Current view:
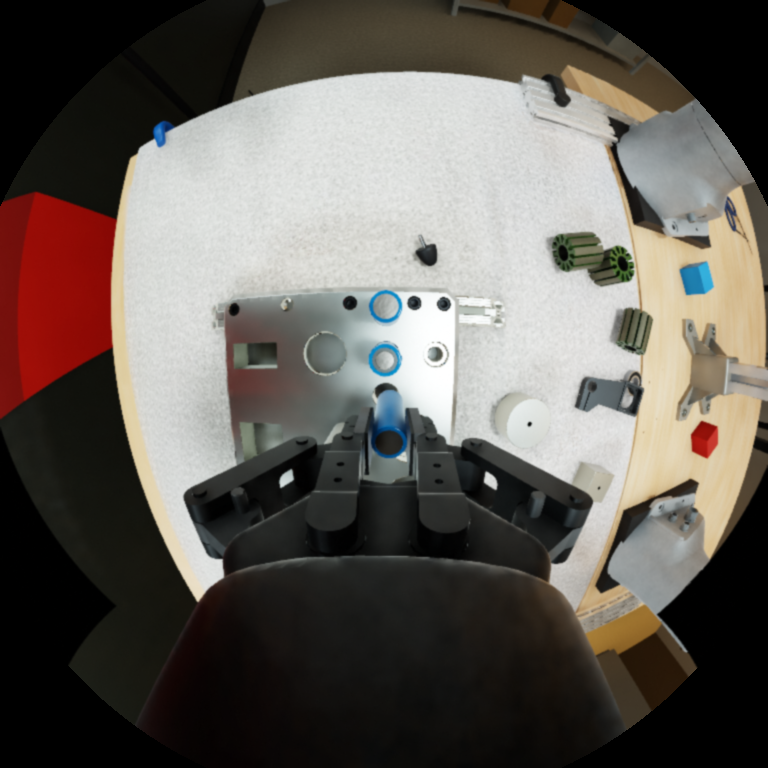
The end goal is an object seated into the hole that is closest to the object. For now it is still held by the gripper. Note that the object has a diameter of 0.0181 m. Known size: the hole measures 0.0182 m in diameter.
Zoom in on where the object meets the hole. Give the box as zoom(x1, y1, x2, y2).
zoom(330, 360, 430, 460)
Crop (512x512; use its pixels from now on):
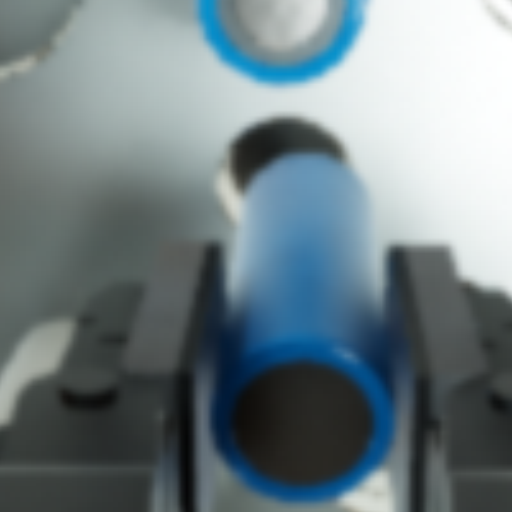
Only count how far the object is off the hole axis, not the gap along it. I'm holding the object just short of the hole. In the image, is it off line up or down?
down
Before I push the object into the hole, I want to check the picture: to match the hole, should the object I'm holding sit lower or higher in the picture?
higher
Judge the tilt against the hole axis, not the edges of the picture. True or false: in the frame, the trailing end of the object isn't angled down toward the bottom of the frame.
False
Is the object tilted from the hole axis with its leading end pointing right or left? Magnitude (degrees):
right, 1°
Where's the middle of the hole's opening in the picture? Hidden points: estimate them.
[286, 184]
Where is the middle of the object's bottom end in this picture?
[307, 214]
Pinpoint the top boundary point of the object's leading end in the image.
[307, 151]
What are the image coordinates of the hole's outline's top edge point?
[286, 119]
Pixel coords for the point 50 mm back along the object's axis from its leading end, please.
[303, 367]
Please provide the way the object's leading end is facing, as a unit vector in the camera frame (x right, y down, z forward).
[0.03, -0.26, 0.96]
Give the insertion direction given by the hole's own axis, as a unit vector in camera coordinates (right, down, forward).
[0.01, -0.16, 0.99]
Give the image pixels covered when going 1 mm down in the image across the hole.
7.0
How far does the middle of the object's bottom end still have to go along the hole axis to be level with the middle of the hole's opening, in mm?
Hard to tell from nearly end-on: about 0 to 13 mm. A side view would settle it.
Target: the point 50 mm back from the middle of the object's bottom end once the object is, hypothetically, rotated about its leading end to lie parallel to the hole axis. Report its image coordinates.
[310, 321]
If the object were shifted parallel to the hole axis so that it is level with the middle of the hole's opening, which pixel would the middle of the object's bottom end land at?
[307, 204]
